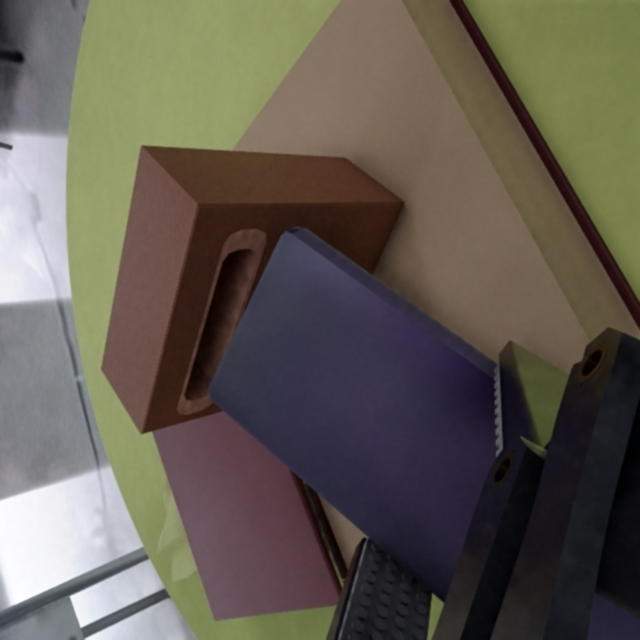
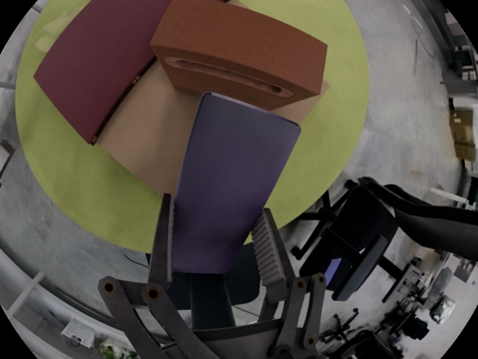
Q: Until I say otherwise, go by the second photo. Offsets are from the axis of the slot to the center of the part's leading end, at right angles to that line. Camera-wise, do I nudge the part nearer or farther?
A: farther

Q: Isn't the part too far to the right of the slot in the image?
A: Yes

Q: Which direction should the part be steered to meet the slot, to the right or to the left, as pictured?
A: It should be steered to the left.

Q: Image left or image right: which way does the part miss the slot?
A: Image right

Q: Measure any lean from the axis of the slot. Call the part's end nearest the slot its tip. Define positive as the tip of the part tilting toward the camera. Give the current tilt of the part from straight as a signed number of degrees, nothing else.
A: 16

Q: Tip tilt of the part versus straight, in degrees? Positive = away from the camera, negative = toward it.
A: -16°

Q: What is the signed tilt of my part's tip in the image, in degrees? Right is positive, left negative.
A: 6°
